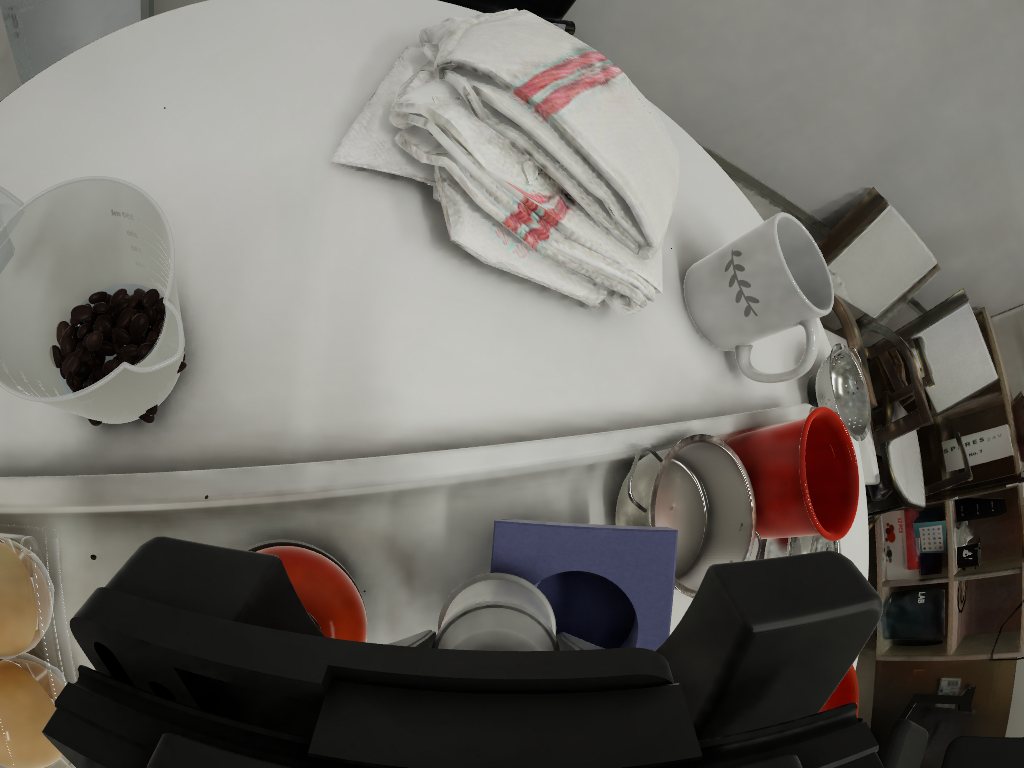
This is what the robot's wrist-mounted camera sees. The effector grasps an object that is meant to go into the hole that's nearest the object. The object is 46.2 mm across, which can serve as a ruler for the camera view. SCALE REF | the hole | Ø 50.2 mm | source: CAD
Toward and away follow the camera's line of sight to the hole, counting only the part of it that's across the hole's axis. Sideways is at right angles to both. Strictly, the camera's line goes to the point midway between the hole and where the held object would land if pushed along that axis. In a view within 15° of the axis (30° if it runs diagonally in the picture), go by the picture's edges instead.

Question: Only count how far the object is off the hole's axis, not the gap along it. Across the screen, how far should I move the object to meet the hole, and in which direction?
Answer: 26 mm to the right
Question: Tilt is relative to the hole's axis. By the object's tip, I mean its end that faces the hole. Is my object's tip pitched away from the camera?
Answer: Yes.
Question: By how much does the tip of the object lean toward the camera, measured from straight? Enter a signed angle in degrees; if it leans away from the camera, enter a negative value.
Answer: -8.5°
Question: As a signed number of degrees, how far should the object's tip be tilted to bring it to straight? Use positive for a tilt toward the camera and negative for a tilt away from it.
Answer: +8.5°
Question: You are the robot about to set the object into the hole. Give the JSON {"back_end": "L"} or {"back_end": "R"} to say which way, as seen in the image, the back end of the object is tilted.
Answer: {"back_end": "R"}
